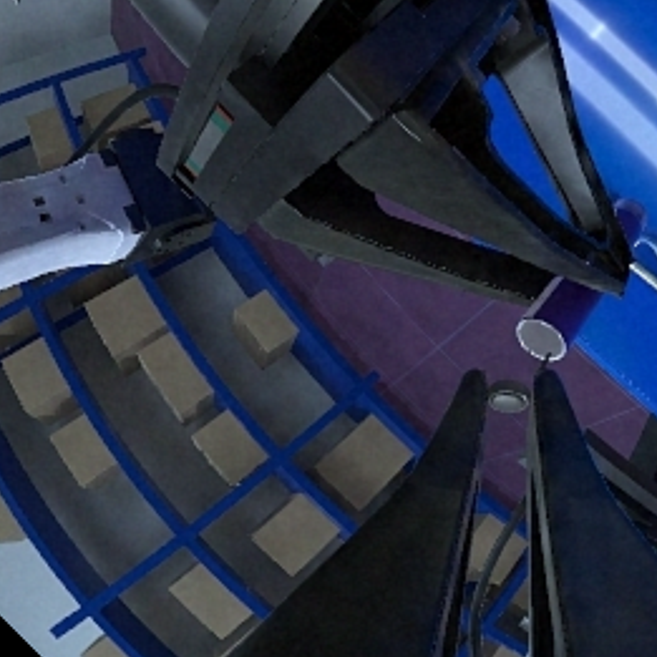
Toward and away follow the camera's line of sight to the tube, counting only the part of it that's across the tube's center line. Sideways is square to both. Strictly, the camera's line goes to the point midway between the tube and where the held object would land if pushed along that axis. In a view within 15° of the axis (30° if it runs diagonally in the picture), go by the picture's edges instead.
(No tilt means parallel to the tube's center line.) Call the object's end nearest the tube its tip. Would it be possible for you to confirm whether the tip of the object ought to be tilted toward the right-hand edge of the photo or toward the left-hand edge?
It ought to be tilted toward the right-hand edge.

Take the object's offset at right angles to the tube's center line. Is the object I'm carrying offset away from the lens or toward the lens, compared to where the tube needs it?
It's offset away from the lens.
